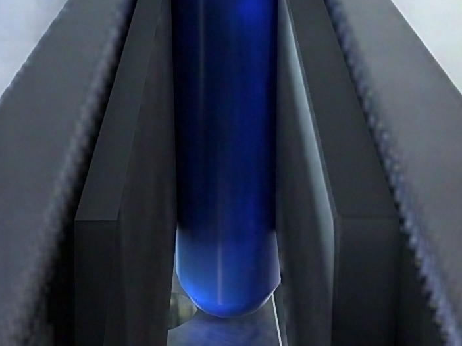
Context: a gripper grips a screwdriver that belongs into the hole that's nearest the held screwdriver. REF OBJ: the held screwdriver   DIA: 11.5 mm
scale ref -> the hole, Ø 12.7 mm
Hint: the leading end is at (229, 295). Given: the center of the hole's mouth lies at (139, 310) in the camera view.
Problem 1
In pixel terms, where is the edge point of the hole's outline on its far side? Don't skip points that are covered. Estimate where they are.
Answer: (141, 289)

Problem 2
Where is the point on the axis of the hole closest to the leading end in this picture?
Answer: (139, 298)

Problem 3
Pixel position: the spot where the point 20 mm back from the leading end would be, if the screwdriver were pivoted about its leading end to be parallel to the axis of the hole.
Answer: (226, 114)

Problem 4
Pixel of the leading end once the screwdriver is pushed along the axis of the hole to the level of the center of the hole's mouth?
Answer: (229, 307)

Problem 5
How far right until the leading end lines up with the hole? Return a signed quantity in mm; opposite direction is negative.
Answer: -10

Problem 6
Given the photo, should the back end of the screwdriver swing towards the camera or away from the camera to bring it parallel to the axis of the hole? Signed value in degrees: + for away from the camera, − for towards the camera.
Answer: 13

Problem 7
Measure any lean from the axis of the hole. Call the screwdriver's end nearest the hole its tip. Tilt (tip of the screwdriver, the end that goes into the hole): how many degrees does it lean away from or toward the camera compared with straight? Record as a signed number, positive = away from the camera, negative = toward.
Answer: 13°
